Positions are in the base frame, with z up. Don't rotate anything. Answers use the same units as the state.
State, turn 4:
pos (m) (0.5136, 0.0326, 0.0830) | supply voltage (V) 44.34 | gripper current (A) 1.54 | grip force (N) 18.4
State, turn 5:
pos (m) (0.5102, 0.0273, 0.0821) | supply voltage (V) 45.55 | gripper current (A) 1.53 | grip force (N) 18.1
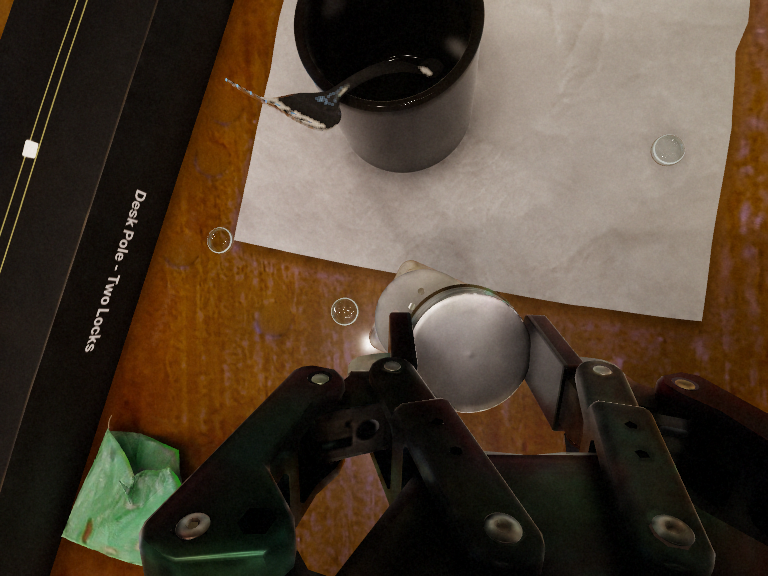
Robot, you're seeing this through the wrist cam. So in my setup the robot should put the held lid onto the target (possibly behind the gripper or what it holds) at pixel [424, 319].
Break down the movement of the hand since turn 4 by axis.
(-0.0034, -0.0053, -0.0009)
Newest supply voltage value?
45.55 V
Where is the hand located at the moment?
(0.5102, 0.0273, 0.0821)
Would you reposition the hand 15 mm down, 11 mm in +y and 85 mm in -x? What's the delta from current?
(-0.0850, 0.0110, -0.0150)
